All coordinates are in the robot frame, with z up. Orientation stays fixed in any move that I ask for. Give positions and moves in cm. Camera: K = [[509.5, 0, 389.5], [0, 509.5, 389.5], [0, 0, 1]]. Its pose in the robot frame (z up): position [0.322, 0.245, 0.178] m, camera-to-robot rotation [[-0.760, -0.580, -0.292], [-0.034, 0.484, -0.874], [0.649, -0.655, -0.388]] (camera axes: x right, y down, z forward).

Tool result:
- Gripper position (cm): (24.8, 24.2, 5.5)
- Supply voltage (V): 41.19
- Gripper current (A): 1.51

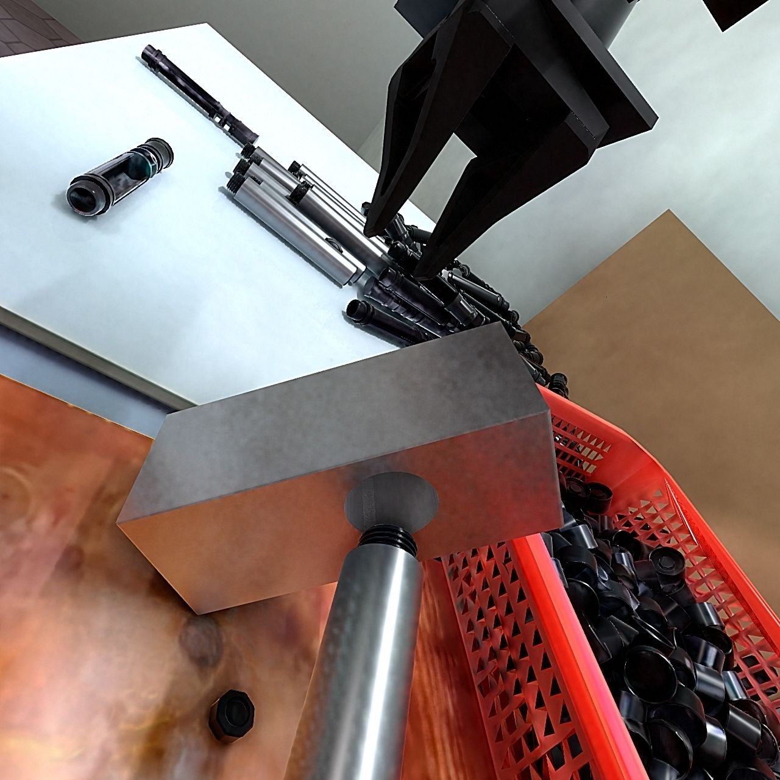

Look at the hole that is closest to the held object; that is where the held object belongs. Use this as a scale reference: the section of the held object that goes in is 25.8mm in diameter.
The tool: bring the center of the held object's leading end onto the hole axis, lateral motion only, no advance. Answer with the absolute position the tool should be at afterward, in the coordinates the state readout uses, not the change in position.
(25.5, 24.3, 6.5)
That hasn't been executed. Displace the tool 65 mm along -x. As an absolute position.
(18.3, 24.2, 5.5)
